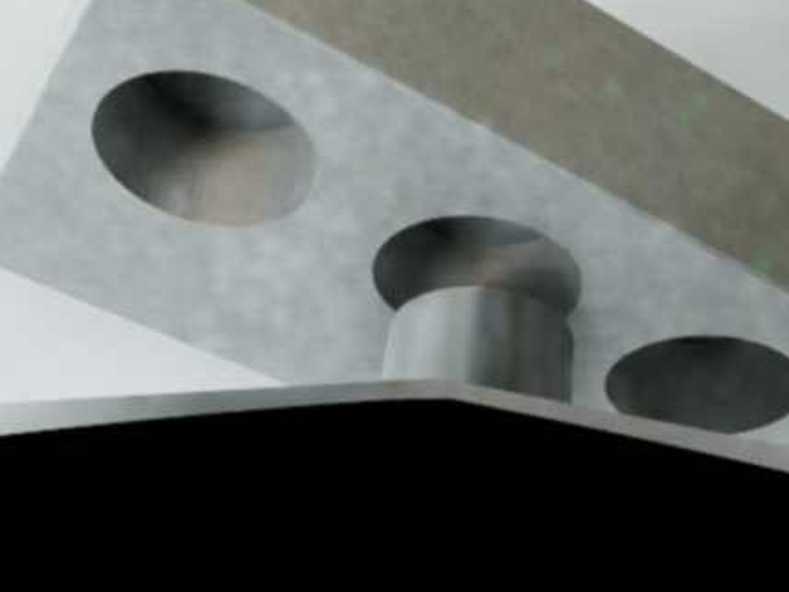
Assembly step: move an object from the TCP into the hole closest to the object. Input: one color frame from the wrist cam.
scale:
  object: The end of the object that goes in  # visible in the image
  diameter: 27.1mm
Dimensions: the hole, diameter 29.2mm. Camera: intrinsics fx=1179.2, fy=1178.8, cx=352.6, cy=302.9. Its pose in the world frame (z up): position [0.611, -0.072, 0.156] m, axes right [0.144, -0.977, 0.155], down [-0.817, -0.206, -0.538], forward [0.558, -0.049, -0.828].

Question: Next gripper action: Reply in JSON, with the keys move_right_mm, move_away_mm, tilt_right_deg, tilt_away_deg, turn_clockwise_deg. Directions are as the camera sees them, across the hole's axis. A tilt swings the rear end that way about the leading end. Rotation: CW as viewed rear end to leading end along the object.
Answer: {"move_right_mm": -1.6, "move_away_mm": -10.6, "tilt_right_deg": 1, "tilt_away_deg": -2, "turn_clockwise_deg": 0}
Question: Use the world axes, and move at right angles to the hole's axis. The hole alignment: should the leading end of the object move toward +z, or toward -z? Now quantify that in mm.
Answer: +z, 10.1 mm
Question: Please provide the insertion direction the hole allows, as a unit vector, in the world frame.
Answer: [1.00, 0.00, 0.00]
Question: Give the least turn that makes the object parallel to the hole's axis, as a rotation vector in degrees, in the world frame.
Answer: [0, 2, 0]
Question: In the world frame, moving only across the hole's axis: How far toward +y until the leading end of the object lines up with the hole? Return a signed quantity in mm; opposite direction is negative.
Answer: 3.5
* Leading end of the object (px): [481, 335]
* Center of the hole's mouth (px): [476, 282]
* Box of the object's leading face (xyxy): [391, 284, 574, 380]
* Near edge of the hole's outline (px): [482, 216]
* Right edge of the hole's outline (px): [582, 292]
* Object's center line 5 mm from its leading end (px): [478, 365]
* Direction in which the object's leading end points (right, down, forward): [0.15, -0.83, 0.53]
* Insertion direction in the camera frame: [0.14, -0.82, 0.56]
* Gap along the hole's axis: 1.8 mm
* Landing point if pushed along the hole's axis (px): [482, 325]
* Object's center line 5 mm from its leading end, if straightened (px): [479, 364]
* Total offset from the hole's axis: 10.7 mm
